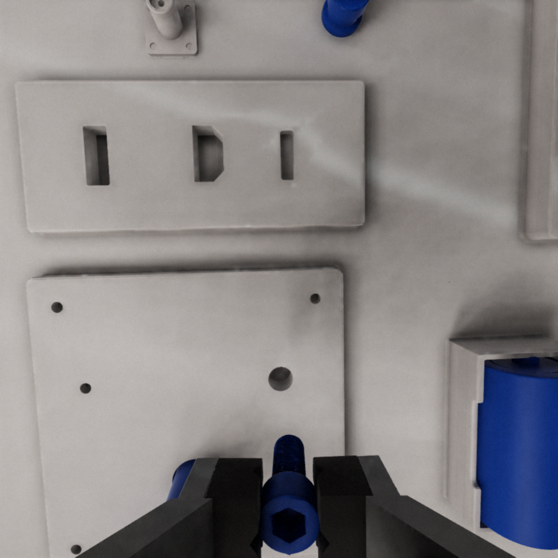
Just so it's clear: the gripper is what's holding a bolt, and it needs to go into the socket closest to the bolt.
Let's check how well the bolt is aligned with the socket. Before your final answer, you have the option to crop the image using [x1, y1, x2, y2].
[180, 310, 420, 550]
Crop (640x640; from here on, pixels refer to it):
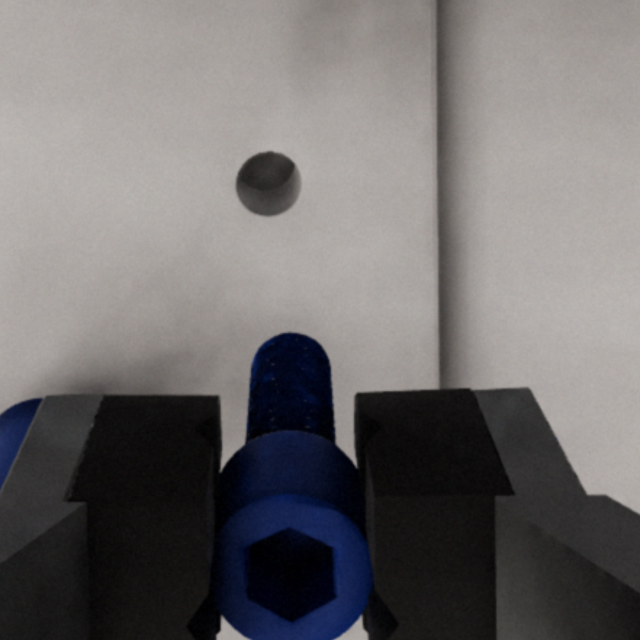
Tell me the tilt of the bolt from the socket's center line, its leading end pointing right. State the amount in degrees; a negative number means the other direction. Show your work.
Leading end at [290, 367]
20 mm back along its center line: [290, 499]
If it were straight, that would be at [311, 500]
The difference has a component of 20.7 px left
At about 12.17 px/mm, that's 20.7 / 12.17 = 1.7 mm
Its tail end leans asin(1.7 / 20) = 5° that way, so its leading end points right
Final answer: 5
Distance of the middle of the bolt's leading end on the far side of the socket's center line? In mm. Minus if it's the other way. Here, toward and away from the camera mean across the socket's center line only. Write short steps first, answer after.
Leading end at [290, 367], socket at [269, 184]
Gap along the axis ≈ 34.9 mm
Pushed straight in, it lands at [269, 229]
Its miss has a component of 44.4 px farther from the camera
Scale that way ≈ 7.05 px/mm
Offset = 44.4 / 7.05 = 6.3 mm
Final answer: 6.3
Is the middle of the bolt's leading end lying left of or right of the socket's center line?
Left
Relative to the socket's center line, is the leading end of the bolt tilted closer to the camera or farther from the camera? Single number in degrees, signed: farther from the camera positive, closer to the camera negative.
1
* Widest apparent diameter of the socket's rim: 65 px
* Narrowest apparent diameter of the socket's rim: 62 px
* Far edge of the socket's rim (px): [274, 215]
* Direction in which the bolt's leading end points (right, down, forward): [0.03, -0.09, 1.00]
